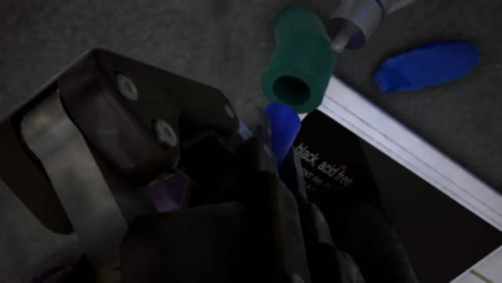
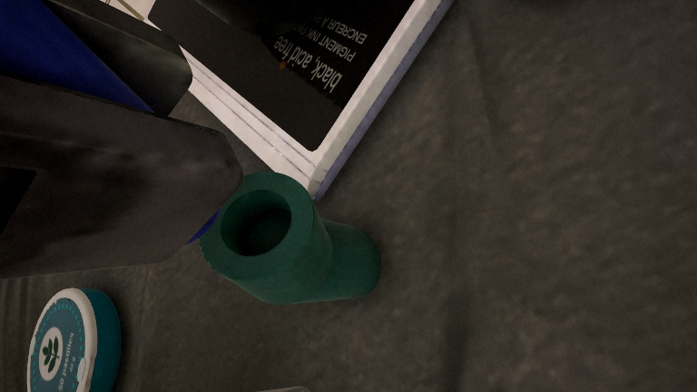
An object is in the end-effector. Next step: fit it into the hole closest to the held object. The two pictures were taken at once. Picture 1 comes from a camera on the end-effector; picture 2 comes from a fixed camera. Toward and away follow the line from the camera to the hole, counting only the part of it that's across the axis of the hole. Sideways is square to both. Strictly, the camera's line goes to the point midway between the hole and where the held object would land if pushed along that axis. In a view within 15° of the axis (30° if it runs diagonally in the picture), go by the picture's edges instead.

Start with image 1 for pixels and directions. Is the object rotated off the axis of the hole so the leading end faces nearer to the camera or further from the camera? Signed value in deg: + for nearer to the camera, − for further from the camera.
-4

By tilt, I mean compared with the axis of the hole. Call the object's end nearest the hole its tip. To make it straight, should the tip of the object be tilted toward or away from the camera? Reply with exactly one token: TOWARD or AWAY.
TOWARD

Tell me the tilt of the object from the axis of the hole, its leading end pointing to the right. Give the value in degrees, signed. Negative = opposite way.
5

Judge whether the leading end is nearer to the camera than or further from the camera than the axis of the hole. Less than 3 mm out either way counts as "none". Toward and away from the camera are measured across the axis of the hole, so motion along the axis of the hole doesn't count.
Nearer

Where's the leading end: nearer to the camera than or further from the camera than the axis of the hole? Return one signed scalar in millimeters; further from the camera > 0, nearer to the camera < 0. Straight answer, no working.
-8.7
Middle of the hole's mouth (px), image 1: (291, 91)
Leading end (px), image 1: (281, 119)
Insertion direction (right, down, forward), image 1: [0.34, -0.73, 0.59]
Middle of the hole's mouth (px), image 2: (255, 221)
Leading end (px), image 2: (177, 202)
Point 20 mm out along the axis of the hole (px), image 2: (220, 180)
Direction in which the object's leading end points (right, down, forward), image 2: [0.09, 0.38, 0.92]
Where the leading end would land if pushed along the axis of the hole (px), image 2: (234, 250)
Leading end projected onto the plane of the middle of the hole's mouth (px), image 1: (298, 79)
